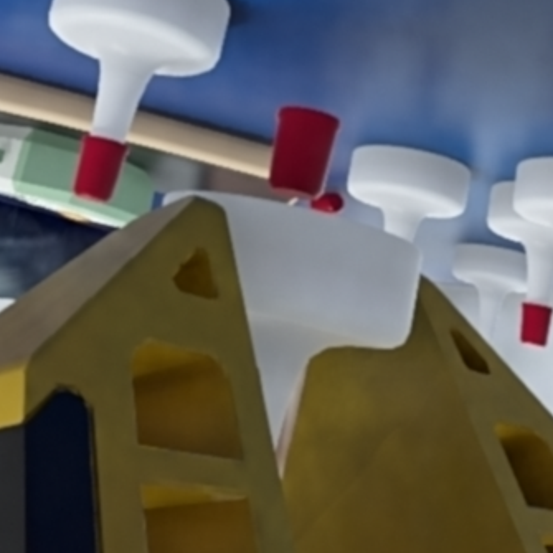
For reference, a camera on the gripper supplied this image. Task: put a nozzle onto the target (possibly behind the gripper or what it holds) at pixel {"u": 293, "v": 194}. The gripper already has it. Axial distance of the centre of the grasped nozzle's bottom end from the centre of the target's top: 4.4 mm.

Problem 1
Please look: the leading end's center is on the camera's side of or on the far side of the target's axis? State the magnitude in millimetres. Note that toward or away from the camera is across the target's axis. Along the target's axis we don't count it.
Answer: camera's side, 3.6 mm
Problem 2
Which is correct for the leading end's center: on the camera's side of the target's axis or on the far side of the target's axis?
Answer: camera's side
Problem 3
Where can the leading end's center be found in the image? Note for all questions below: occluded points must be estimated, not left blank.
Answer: (292, 225)
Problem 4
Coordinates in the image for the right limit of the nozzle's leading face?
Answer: (421, 254)
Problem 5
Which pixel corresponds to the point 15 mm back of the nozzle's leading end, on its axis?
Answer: (266, 351)
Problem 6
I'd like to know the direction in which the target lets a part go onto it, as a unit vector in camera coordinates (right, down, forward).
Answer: [0.21, -0.92, 0.32]
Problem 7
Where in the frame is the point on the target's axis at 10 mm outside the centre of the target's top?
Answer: (277, 272)
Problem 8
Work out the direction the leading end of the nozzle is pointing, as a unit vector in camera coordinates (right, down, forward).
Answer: [0.22, -0.92, 0.32]
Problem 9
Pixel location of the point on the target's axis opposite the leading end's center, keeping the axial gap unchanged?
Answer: (286, 228)
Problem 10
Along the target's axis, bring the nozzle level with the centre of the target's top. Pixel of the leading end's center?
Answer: (299, 190)
